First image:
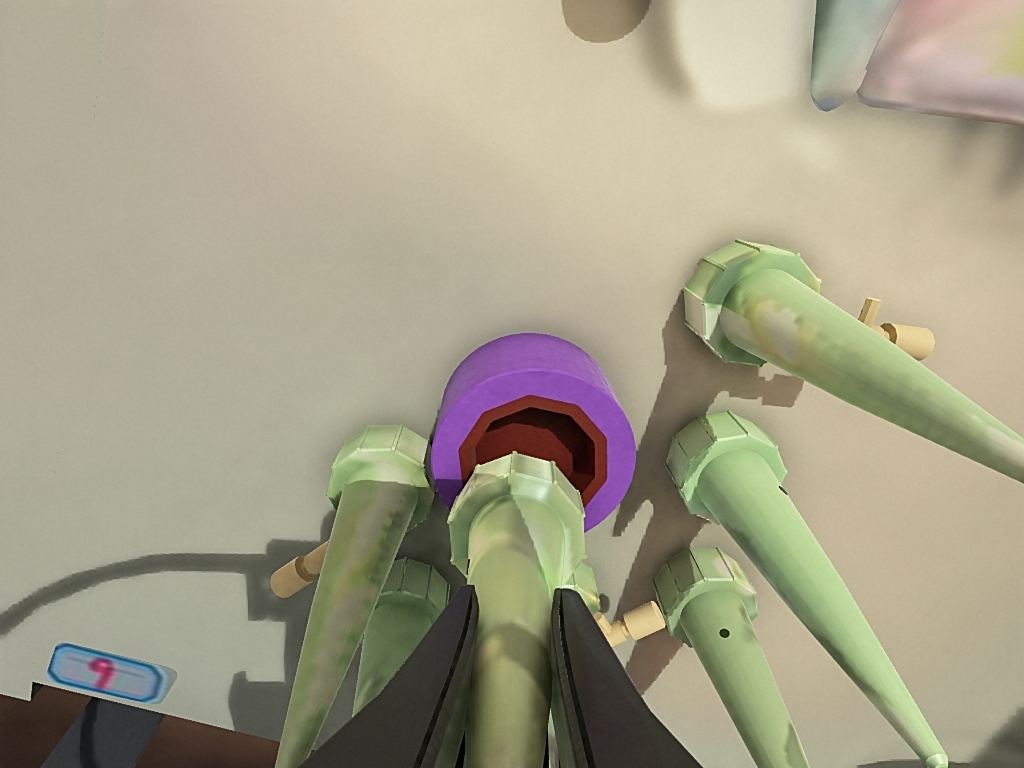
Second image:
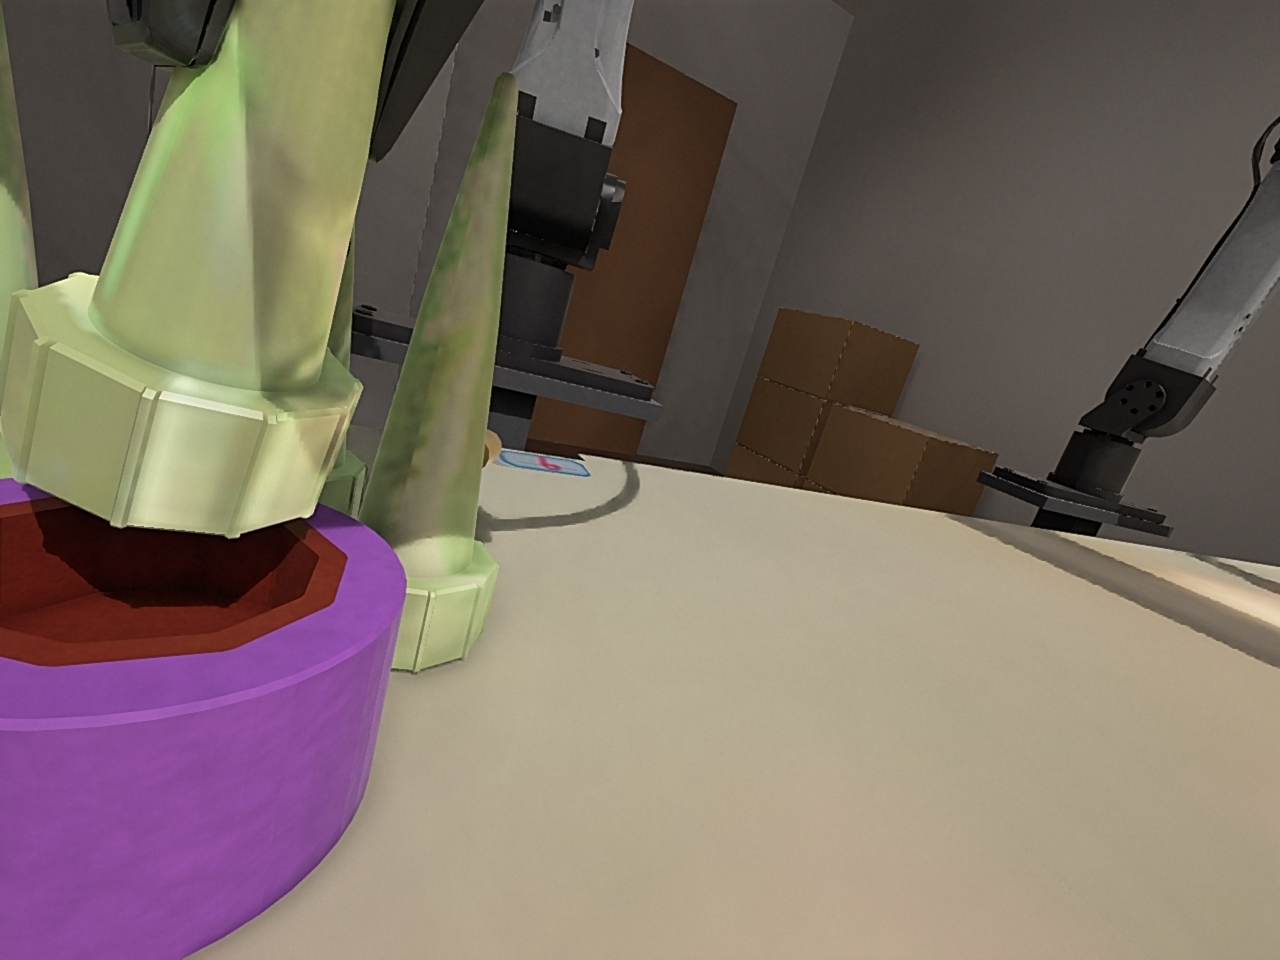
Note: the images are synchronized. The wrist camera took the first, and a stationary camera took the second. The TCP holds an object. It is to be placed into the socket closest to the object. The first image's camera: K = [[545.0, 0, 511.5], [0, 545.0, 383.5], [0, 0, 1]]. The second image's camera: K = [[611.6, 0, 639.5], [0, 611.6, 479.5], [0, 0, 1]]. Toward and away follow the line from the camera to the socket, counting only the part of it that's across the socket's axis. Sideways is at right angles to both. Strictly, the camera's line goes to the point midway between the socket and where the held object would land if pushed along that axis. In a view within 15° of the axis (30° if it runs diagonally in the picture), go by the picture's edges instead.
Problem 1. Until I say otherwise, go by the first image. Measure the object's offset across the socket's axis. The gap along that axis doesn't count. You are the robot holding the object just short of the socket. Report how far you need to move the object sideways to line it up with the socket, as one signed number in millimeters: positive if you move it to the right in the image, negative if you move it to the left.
+5 mm

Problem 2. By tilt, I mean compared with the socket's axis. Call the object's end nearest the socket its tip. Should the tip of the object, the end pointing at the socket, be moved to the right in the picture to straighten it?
No

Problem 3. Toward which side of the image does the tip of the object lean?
Right

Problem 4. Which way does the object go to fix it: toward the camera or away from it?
Toward the camera, 8 mm.

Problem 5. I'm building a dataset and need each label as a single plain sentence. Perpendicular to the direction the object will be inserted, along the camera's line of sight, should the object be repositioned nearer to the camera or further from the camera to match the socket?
It should be repositioned nearer to the camera.

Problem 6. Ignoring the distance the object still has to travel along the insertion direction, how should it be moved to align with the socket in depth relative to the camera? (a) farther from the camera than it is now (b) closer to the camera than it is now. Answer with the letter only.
b

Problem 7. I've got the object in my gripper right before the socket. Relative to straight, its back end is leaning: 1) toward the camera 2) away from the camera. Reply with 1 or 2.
1

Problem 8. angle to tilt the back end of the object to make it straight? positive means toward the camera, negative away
-14°
